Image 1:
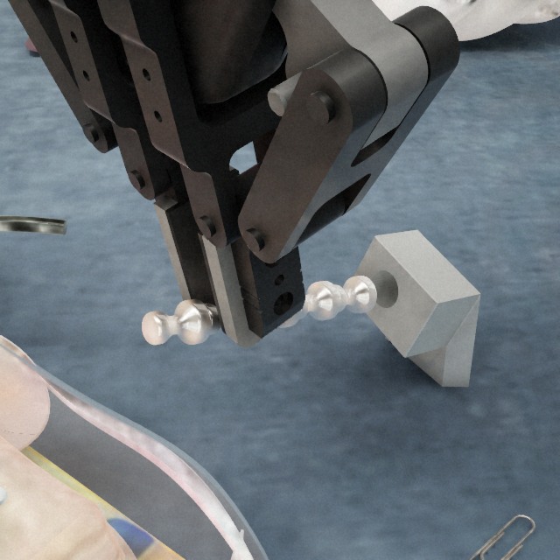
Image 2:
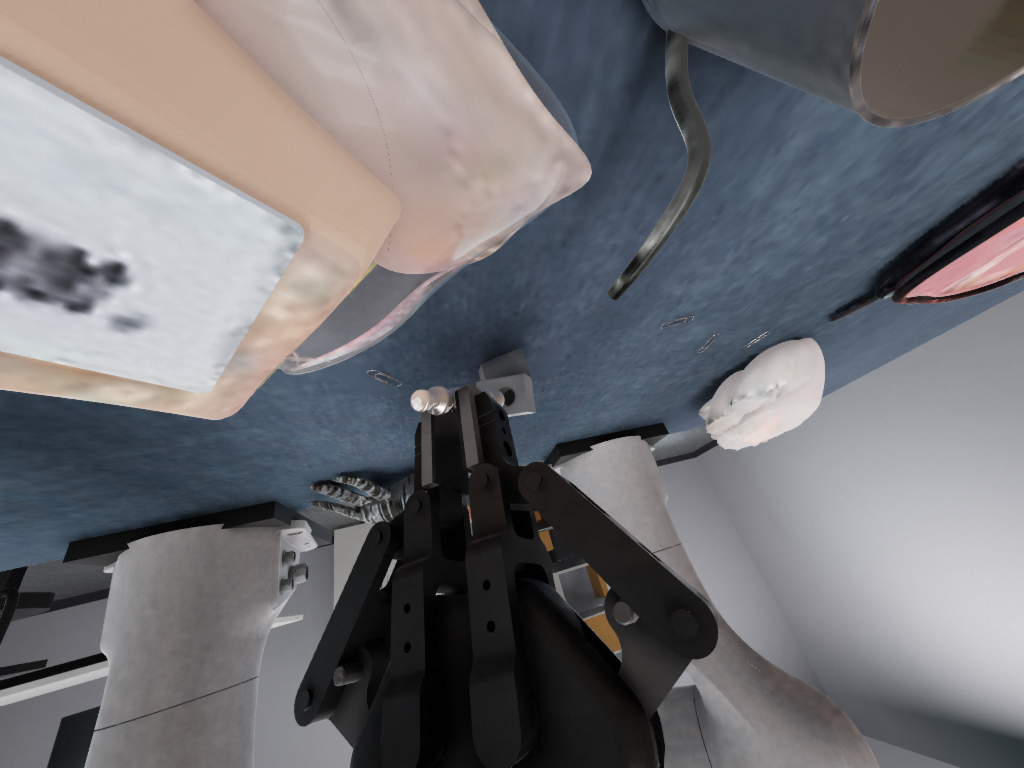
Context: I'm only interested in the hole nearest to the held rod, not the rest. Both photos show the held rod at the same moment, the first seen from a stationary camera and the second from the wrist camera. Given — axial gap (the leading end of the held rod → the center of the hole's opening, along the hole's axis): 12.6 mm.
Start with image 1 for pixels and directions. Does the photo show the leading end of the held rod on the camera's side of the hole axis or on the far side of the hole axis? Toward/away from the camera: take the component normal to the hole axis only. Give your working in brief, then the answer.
Image 1: leading end at [364, 293], hole at [384, 289]
Image 2: leading end at [495, 399], hole at [505, 396]
Let g be the gap along the axis, d the offset away from image 1's camera, and s the offset downward in image 1
s ≈ 0.2 mm
In image 1 it looks 6.4 mm out along the axis: 0.71 g + 0.71 d = 6.4
In image 2 it looks 3.4 mm across the axis (down is positive): -0.96 d - 0.3 s = 3.4
Solving: g = 12.6 mm, d = -3.6 mm
=> camera's side

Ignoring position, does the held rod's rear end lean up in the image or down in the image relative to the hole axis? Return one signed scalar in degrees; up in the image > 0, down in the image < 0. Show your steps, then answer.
Leading end at [364, 293]
50 mm back along its center line: [241, 314]
If it were straight, that would be at [233, 319]
The difference has a component of 3.8 px up in the image
At about 3.68 px/mm, that's 3.8 / 3.68 = 1.0 mm
Its rear end leans asin(1.0 / 50) = 1° that way, so its leading end points down in the image
=> 1

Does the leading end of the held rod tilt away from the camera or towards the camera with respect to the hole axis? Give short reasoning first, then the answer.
If it were straight, the held rod would be seen about 46° from end-on
It's seen about 42° from end-on
Its rear end leans 46 - 42 = 4° towards the camera, so its leading end points away from the camera
=> away

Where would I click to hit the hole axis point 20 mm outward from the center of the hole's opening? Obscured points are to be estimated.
[339, 298]

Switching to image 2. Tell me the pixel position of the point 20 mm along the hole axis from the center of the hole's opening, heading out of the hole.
[494, 393]

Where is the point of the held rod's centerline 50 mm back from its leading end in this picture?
[456, 400]

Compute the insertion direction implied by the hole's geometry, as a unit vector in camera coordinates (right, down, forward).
[0.28, 0.11, 0.95]

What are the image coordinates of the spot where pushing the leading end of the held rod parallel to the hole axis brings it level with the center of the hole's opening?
[502, 401]

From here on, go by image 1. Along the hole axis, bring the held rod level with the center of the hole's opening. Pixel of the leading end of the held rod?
[392, 288]

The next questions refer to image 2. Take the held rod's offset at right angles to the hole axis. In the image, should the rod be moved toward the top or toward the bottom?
Top
